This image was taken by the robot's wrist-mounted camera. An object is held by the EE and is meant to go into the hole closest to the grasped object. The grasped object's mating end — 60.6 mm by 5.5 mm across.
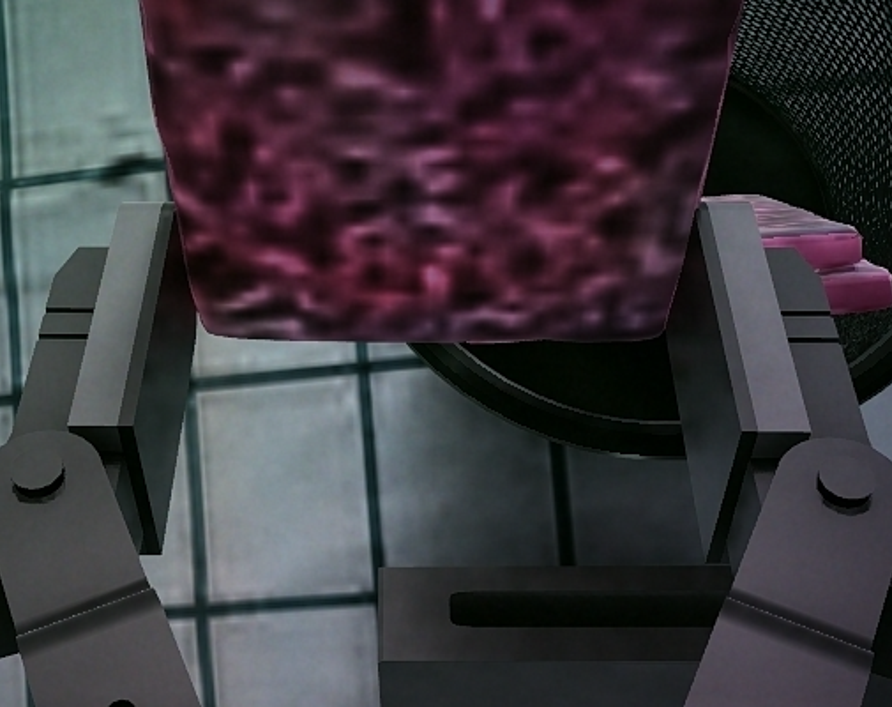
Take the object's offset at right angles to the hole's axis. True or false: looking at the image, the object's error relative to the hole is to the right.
False

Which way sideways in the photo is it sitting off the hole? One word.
left

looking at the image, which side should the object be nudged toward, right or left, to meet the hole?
right
